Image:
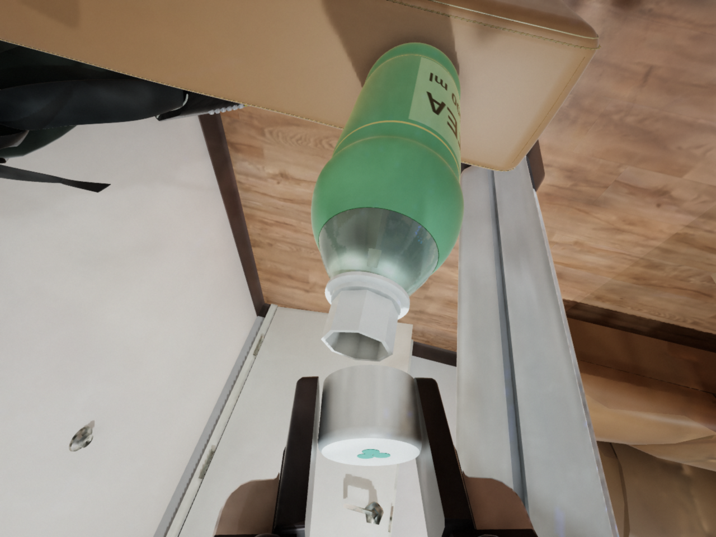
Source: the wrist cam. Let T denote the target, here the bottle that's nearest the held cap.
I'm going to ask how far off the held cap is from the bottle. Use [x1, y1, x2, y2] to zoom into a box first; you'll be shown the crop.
[250, 300, 470, 520]
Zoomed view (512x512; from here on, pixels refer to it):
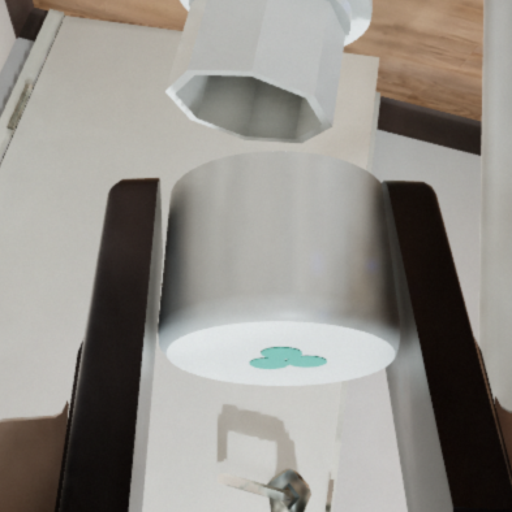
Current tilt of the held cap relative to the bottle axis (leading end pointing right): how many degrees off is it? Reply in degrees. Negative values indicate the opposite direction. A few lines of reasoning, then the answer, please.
Leading end at (278, 202)
10 mm back along its center line: (279, 278)
If it were straight, that would be at (263, 279)
The difference has a component of 14.6 px right
At about 7.74 px/mm, that's 14.6 / 7.74 = 1.9 mm
Its tail end leans asin(1.9 / 10) = 11° that way, so its leading end points left
Answer: -11
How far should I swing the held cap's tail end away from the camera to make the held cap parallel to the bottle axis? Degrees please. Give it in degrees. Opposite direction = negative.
8
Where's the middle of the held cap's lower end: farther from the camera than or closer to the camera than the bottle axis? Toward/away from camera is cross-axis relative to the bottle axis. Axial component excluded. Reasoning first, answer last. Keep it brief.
Leading end at (278, 202), bottle at (248, 109)
Gap along the axis ≈ 10.8 mm
Pushed straight on, it lands at (291, 130)
Its miss has a component of 10.0 px farther from the camera
Scale that way ≈ 2.68 px/mm
Offset = 10.0 / 2.68 = 3.7 mm
Answer: Farther
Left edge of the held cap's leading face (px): (170, 197)
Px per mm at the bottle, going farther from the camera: 2.8
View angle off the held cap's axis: 66°
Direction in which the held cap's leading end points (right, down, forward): [0.01, -0.71, 0.71]
